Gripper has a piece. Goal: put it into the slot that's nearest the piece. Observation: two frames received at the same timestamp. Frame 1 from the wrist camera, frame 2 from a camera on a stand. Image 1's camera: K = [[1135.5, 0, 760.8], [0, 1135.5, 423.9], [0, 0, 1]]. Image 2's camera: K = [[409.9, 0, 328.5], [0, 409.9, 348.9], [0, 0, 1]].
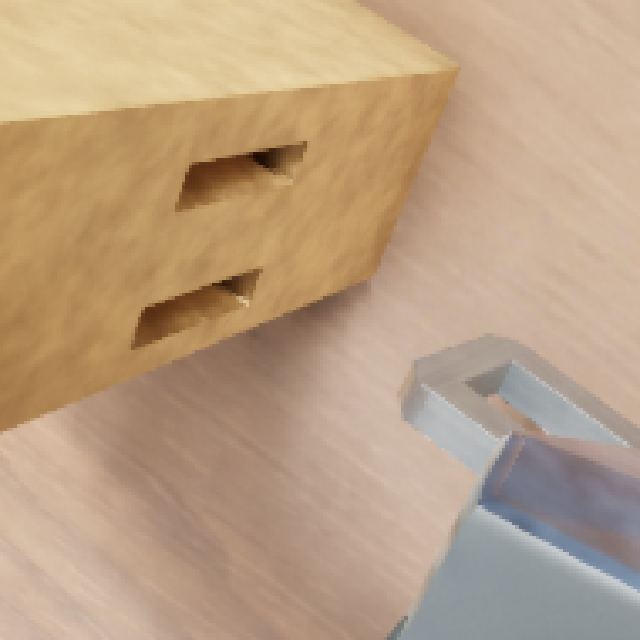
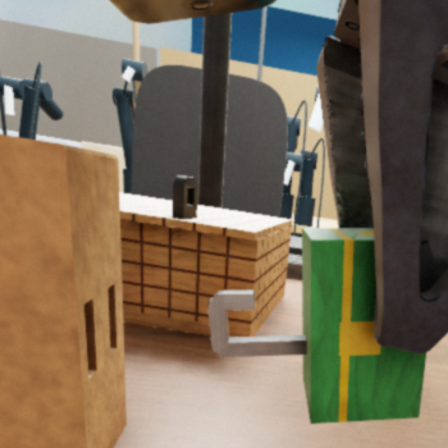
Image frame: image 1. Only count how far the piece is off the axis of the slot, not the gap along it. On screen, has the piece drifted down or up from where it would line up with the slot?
Down

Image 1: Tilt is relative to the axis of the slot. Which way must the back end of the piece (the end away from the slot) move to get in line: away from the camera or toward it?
Away from the camera

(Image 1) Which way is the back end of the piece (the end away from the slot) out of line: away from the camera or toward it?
Toward it

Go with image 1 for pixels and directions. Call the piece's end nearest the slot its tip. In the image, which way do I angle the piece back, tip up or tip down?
Tip down

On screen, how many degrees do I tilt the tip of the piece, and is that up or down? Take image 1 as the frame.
4°, down

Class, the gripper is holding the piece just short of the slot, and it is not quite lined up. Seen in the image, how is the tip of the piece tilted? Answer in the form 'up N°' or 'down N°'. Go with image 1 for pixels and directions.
up 4°
